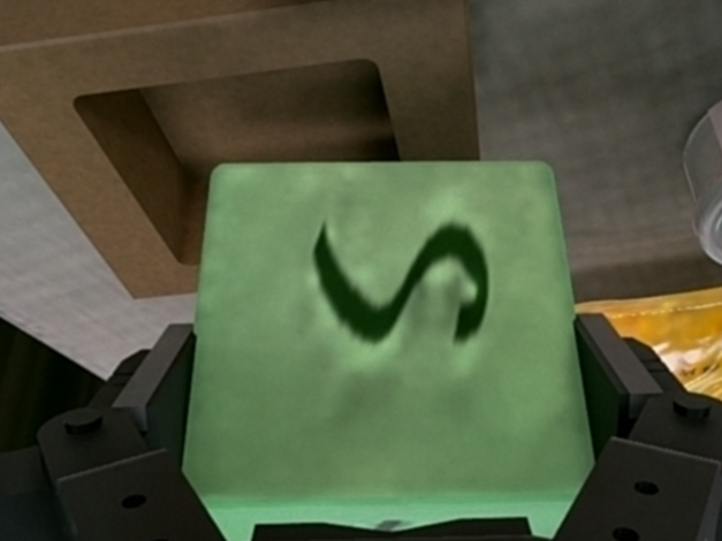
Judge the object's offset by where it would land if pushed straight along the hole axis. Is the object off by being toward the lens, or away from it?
Toward the lens, 4 mm.
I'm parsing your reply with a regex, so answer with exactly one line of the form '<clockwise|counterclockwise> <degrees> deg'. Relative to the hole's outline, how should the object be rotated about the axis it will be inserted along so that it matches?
counterclockwise 8.9 deg
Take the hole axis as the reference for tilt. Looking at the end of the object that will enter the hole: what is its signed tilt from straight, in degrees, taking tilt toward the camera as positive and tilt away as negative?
5.7°
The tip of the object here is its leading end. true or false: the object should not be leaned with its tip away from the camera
false
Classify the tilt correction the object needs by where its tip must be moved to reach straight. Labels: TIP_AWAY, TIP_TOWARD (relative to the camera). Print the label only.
TIP_AWAY
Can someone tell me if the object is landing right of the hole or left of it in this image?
It's landing right of it.
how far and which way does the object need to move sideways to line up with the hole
31 mm left
